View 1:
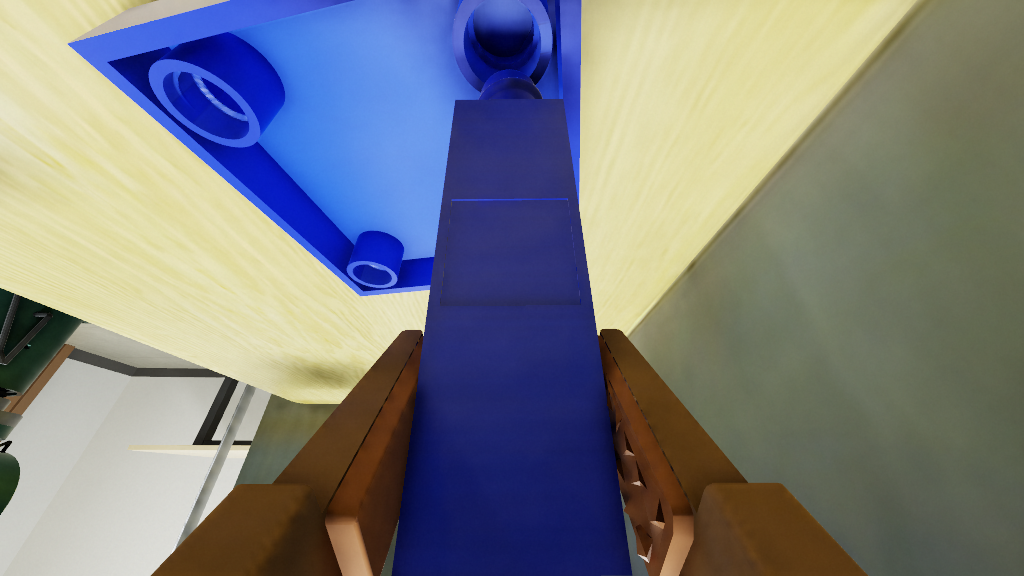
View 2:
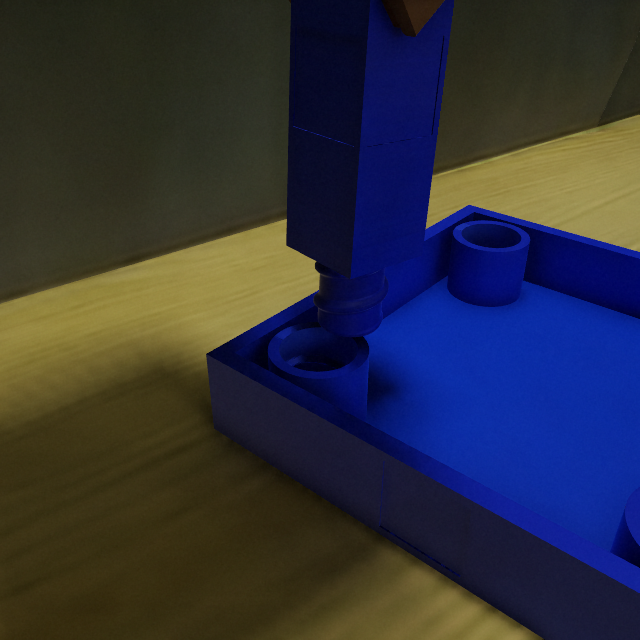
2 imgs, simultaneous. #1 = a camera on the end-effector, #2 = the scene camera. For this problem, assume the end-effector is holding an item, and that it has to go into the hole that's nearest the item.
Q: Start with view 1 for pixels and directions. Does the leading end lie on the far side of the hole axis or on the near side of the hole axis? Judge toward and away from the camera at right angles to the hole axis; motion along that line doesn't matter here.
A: Far side

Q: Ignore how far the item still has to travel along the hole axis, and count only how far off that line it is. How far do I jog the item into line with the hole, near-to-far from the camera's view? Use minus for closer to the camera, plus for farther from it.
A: -14 mm

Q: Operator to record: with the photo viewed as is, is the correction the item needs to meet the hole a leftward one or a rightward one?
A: Leftward

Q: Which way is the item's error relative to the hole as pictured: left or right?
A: Right

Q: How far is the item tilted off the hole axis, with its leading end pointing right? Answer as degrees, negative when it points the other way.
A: -0.7

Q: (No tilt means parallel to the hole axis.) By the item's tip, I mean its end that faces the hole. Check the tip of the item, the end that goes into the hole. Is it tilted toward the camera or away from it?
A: Toward the camera

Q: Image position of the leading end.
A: [509, 99]

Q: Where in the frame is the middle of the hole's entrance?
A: [502, 47]

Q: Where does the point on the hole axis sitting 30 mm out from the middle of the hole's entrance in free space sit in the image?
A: [500, 96]

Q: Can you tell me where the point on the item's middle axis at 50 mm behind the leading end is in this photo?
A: [509, 207]

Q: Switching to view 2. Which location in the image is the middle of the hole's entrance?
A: [318, 348]

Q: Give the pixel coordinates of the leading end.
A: [349, 322]

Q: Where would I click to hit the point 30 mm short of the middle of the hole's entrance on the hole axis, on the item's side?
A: [318, 261]

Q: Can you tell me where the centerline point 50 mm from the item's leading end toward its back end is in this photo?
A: [360, 169]

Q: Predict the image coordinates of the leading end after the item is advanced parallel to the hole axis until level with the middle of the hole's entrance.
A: [349, 329]

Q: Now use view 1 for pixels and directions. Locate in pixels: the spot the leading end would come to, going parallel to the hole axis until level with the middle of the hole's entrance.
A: [509, 95]

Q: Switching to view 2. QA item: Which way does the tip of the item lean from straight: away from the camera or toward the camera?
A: The tip leans 2.8° toward the camera.

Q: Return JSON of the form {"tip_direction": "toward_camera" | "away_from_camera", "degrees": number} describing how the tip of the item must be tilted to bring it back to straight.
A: {"tip_direction": "away_from_camera", "degrees": 2.8}

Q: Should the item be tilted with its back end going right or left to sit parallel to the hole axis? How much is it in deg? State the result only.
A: Left, 2.4°

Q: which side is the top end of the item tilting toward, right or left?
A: right

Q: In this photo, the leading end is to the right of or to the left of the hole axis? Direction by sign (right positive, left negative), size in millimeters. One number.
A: 10

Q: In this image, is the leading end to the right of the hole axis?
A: Yes
